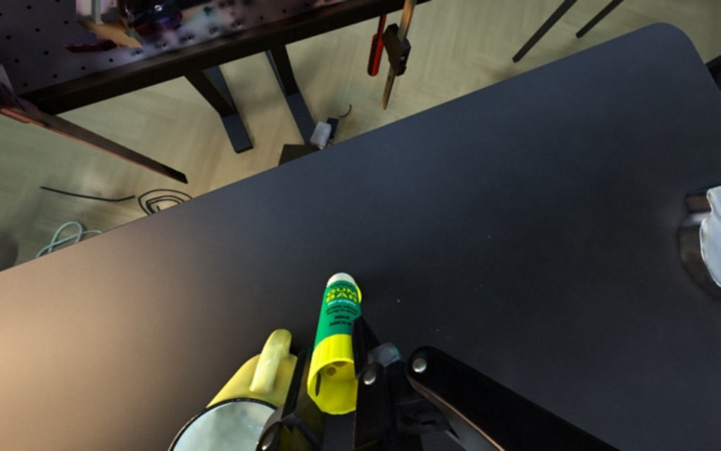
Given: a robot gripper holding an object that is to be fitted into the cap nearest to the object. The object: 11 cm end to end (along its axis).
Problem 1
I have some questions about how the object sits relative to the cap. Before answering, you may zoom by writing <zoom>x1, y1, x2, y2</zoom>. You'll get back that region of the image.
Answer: <zoom>270, 190, 410, 330</zoom>
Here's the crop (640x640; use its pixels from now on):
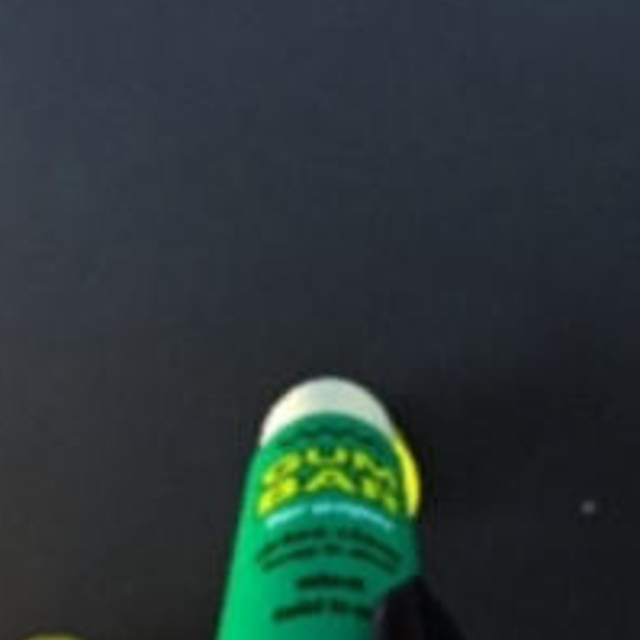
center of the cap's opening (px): [351, 491]
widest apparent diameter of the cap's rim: 124 px
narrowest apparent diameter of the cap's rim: 118 px
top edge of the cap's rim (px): [351, 429]
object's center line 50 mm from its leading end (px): [326, 565]
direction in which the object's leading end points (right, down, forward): [-0.08, -0.15, 0.99]
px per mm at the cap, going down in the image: 4.5

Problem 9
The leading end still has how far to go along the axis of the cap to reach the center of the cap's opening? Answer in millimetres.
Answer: Unclear from nearly end-on: roughly 13 to 37 mm. A side view would settle it.
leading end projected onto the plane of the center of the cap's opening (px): [328, 419]

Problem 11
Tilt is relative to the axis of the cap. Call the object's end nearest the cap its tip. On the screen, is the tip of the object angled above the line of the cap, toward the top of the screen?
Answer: Yes

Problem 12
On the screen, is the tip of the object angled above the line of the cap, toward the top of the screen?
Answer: Yes

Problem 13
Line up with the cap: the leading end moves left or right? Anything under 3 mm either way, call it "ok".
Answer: right

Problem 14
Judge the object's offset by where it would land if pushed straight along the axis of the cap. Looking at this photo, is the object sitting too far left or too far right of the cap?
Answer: It's sitting too far left.

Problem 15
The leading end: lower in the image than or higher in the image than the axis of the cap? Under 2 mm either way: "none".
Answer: higher

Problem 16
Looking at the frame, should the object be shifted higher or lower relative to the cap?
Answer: Lower
